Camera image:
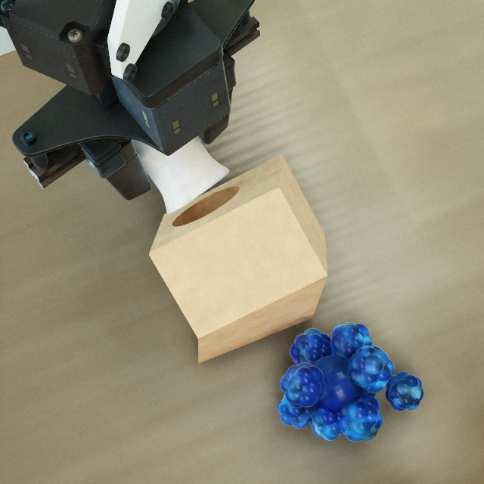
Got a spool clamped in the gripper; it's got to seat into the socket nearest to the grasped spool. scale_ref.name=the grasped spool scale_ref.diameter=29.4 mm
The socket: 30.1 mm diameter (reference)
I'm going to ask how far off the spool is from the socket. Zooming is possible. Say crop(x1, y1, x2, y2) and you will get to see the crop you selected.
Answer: crop(140, 120, 260, 240)
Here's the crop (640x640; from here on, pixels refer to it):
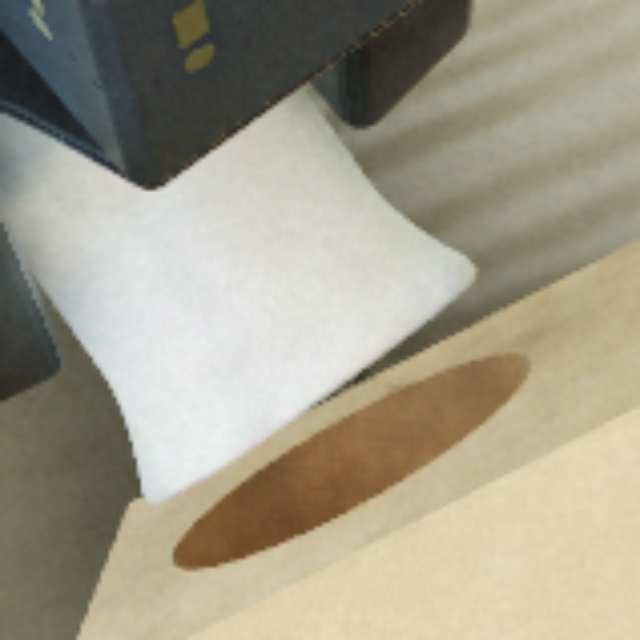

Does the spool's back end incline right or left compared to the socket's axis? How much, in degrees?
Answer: 6 degrees left

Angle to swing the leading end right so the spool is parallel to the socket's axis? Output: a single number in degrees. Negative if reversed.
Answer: -6

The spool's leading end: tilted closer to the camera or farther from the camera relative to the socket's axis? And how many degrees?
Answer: 8 degrees closer

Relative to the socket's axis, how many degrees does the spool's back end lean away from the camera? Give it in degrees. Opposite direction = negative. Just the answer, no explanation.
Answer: 8

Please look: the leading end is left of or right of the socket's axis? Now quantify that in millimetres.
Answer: 0.3 mm right

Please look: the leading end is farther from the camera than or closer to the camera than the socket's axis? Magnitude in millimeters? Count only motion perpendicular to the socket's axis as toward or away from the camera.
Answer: 2.0 mm farther

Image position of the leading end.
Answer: [316, 391]

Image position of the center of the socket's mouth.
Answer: [351, 460]

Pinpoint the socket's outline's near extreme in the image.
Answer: [372, 498]

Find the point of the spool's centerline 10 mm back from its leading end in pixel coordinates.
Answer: [237, 279]

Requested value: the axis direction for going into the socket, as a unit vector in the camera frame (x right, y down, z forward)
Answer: [0.48, 0.85, 0.24]

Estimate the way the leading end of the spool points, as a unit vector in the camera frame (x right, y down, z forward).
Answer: [0.58, 0.81, 0.10]

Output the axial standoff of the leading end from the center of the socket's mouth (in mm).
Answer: 5.4

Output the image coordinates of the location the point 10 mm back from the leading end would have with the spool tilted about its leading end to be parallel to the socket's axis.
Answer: [250, 273]

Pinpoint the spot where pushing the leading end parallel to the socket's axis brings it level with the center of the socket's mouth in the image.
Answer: [351, 453]
